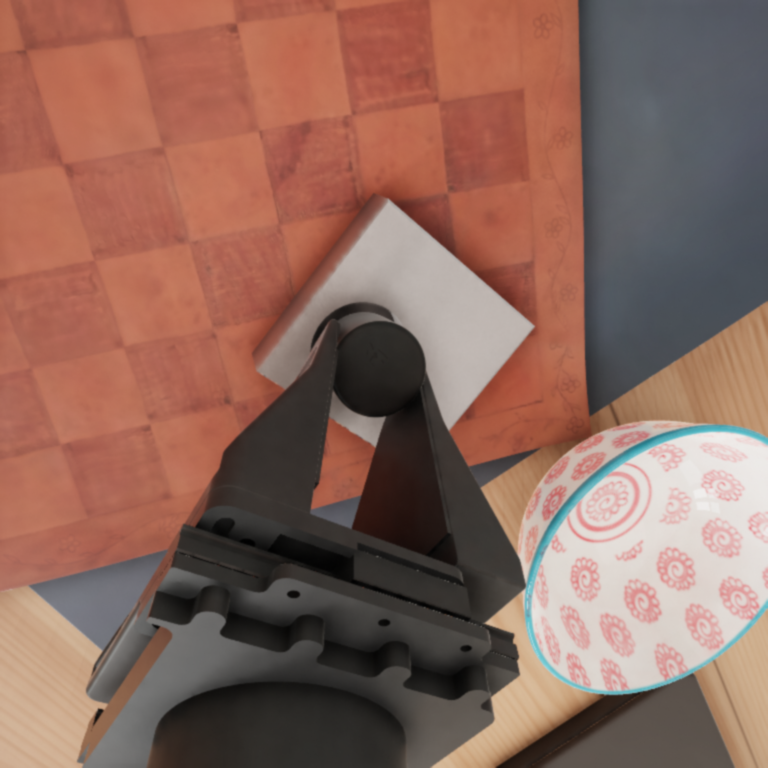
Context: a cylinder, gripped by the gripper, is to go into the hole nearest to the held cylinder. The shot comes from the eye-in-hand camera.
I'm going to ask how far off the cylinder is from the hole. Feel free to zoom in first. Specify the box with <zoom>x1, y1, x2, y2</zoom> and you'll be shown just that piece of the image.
<zoom>280, 290, 440, 450</zoom>
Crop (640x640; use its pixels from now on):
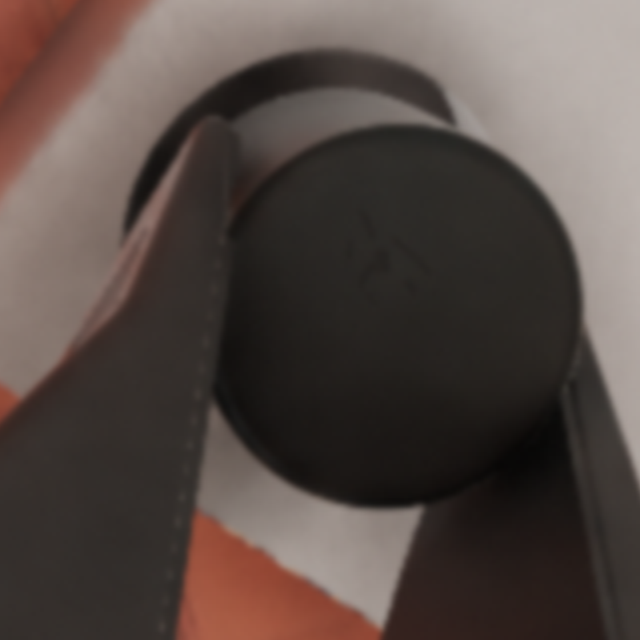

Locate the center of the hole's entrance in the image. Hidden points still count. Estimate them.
(319, 243)

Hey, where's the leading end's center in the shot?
(329, 262)

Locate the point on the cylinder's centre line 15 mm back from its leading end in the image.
(372, 299)

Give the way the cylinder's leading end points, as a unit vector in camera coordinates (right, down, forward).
[-0.25, -0.23, 0.94]

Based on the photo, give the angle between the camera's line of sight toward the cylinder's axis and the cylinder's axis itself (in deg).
16.6

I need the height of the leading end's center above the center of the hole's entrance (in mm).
4.5

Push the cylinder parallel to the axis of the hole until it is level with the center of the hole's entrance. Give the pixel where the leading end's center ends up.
(317, 245)

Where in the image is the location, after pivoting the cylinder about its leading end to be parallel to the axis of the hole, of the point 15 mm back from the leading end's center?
(375, 325)

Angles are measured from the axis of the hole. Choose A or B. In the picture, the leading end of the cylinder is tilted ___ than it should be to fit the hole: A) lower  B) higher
A

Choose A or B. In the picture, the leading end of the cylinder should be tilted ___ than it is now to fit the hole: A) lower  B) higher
B

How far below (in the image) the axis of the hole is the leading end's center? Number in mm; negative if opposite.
0.1

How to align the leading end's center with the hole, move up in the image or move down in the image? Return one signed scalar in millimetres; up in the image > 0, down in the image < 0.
0.1
